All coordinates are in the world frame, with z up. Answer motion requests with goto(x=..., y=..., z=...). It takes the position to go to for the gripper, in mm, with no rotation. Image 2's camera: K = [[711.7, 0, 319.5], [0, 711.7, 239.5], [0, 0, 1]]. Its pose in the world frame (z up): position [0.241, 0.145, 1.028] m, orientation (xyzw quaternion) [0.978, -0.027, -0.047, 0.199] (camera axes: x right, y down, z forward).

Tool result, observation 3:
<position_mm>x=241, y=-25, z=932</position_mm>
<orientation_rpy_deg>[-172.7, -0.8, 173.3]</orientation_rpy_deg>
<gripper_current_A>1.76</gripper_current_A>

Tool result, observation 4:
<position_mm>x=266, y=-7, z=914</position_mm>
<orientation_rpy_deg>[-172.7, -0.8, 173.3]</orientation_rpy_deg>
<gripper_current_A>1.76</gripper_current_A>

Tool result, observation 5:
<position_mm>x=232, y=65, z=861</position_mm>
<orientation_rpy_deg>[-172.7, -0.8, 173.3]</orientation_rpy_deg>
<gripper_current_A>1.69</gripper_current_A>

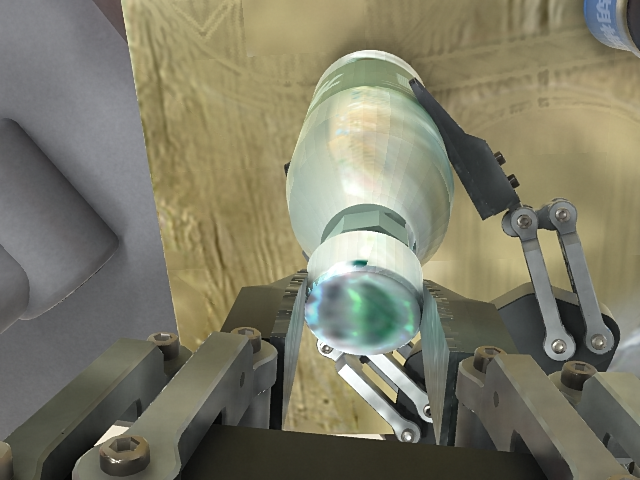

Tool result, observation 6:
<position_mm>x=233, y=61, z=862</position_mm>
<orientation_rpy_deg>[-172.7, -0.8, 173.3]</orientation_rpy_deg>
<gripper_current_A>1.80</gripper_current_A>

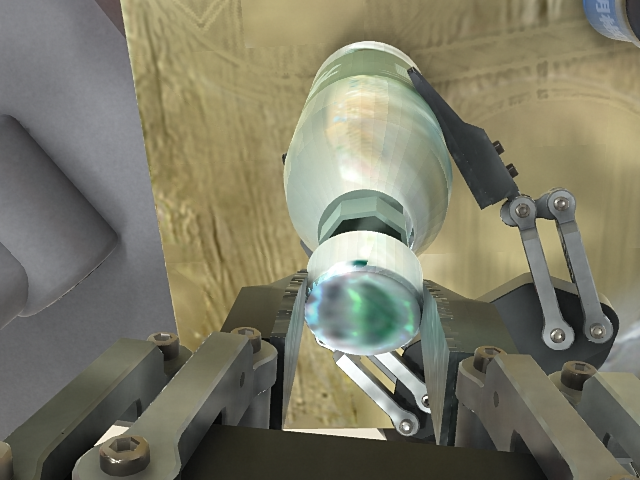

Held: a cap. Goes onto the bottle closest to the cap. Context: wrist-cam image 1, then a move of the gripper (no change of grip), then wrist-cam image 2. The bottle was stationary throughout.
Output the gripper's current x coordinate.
233

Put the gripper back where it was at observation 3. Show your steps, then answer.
Now at x=233, y=61, z=862
Move by x=8, y=-86, z=70
x: 233 + 8 = 241
y: 61 - 86 = -25
z: 862 + 70 = 932
Answer: goto(x=241, y=-25, z=932)

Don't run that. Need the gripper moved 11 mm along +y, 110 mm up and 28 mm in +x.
goto(x=261, y=72, z=972)
